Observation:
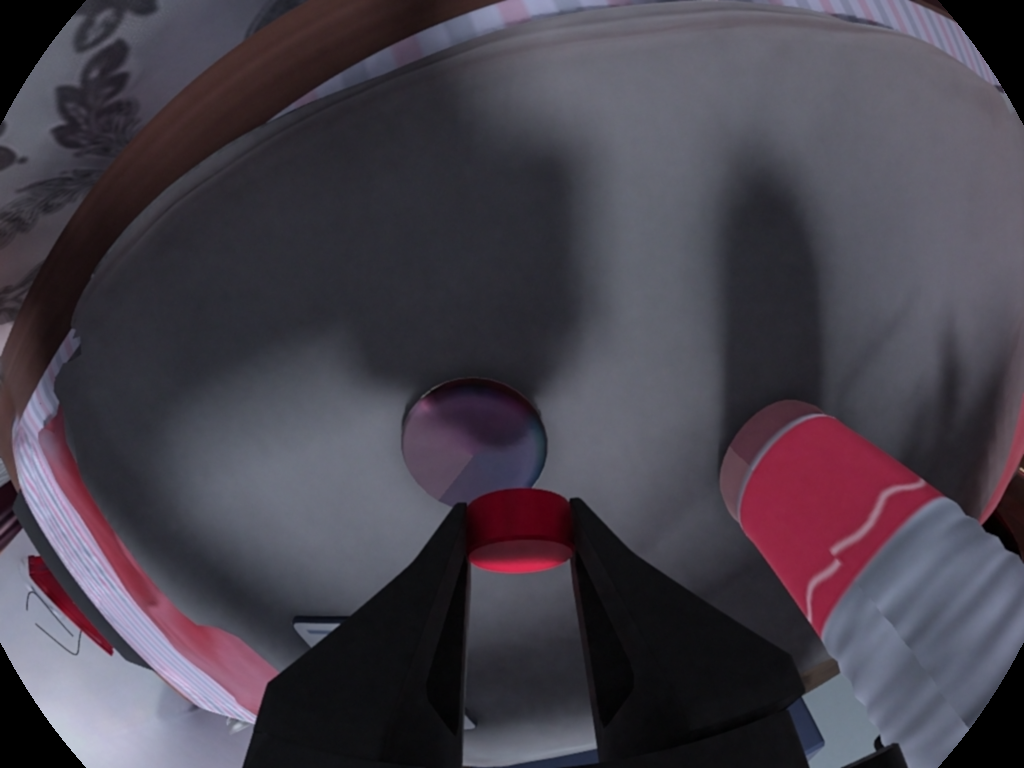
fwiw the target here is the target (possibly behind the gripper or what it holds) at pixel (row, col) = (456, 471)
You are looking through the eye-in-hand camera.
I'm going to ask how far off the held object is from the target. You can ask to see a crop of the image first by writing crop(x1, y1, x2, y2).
crop(350, 310, 710, 670)
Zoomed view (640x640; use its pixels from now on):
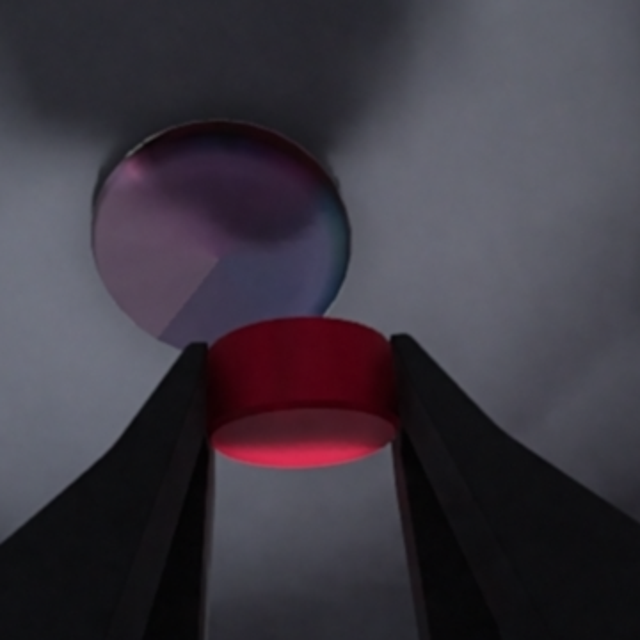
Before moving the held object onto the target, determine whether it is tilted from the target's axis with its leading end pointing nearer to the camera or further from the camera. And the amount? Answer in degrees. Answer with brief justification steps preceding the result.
If it were straight, the held object would be seen about 37° from end-on
It's seen about 65° from end-on
Its back end leans 65 - 37 = 28° further from the camera, so its leading end points nearer to the camera
=> 28° nearer
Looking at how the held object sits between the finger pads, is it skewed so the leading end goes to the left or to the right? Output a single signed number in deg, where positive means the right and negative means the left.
0
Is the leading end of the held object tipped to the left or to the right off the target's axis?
Left
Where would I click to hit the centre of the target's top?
(216, 260)
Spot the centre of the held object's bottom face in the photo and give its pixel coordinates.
(299, 360)
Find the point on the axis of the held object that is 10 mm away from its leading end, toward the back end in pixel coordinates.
(302, 417)
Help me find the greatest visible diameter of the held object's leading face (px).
186
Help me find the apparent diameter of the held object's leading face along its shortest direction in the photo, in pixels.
78
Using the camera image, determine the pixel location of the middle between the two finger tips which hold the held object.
(299, 366)
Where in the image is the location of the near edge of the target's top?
(220, 141)
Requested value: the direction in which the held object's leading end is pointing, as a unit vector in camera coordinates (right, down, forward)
[-0.03, -0.72, 0.69]
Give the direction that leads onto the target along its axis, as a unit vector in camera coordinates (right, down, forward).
[-0.02, -0.32, 0.95]
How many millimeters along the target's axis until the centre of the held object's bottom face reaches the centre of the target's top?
33.4 mm
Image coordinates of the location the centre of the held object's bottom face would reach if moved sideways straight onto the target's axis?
(202, 359)
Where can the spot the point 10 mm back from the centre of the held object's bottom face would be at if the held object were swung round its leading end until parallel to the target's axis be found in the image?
(301, 400)
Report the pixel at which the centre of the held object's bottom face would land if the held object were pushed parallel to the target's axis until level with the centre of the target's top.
(294, 260)
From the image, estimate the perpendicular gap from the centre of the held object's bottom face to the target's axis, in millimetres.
15.7
